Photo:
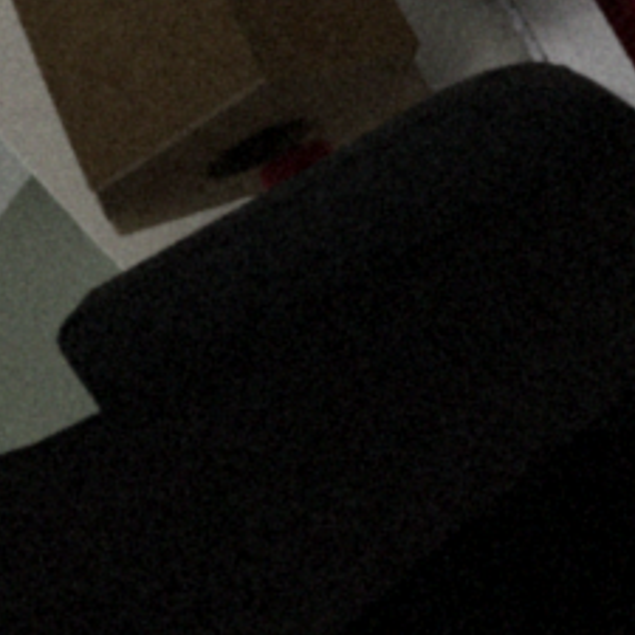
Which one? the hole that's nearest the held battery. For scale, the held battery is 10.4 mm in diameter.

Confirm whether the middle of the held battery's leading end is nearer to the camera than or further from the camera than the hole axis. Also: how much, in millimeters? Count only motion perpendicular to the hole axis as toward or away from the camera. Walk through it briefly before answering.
Leading end at (293, 157), hole at (259, 149)
Gap along the axis ≈ 3.3 mm
Pushed straight in, it lands at (281, 134)
Its miss has a component of 3.5 px nearer to the camera
Scale that way ≈ 1.99 px/mm
Offset = 3.5 / 1.99 = 1.8 mm
So: 1.8 mm nearer

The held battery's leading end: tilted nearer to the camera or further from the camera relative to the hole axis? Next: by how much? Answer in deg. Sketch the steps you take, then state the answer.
If it were straight, the held battery would be seen about 77° from end-on
It's seen about 73° from end-on
Its rear end leans 77 - 73 = 4° nearer to the camera, so its leading end points further from the camera
So: 4° further

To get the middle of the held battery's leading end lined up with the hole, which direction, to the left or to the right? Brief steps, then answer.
Leading end at (293, 157), hole at (259, 149)
Gap along the axis ≈ 3.3 mm
Pushed straight in, it lands at (281, 134)
Its miss has a component of 25.6 px to the right
Scale that way ≈ 8.03 px/mm
Offset = 25.6 / 8.03 = 3.2 mm
So: left

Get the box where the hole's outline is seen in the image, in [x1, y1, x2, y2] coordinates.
[204, 118, 314, 179]

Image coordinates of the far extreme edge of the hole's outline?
(267, 161)

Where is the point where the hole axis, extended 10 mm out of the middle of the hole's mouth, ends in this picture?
(295, 219)
